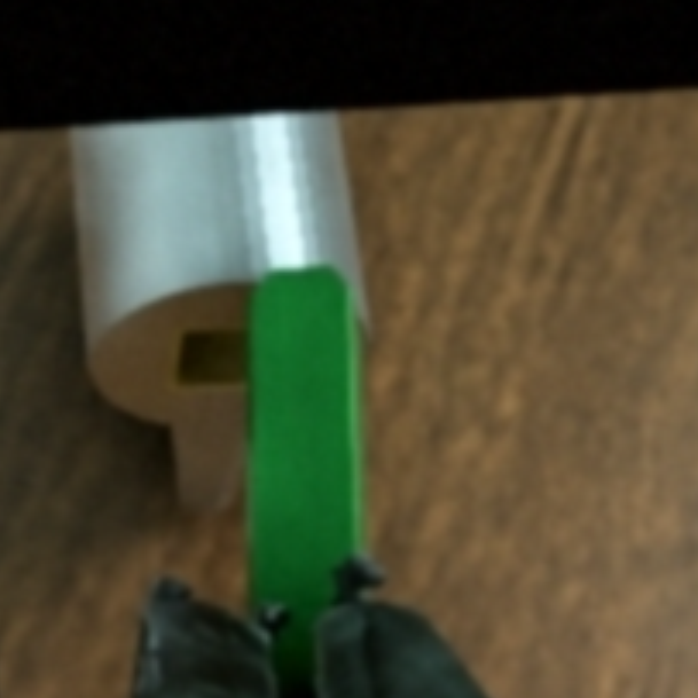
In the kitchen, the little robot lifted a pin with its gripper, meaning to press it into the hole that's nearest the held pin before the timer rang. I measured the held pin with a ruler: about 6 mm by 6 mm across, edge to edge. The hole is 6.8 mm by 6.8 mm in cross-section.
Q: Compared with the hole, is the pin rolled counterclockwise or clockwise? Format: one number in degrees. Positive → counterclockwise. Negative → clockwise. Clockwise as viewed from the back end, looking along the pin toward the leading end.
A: 14.2
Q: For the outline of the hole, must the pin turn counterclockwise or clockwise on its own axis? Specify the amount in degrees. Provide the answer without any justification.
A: Clockwise, 14.2°
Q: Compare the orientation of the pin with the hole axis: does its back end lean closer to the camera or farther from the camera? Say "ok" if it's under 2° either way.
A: ok
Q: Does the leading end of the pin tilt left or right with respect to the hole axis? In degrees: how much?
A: Right, 5.6°
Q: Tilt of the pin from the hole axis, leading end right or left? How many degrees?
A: Right, 5.6°
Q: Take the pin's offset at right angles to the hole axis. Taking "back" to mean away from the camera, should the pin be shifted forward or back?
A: back
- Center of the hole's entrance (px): (231, 357)
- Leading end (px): (304, 281)
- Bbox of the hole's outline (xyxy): [174, 327, 288, 387]
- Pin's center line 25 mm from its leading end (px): (312, 674)
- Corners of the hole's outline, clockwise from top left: (182, 331), (288, 327), (277, 382), (174, 387)
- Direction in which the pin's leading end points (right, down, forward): [-0.05, -0.84, 0.53]
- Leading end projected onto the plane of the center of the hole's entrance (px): (298, 235)
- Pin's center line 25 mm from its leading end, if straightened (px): (358, 669)
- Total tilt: 5.6°
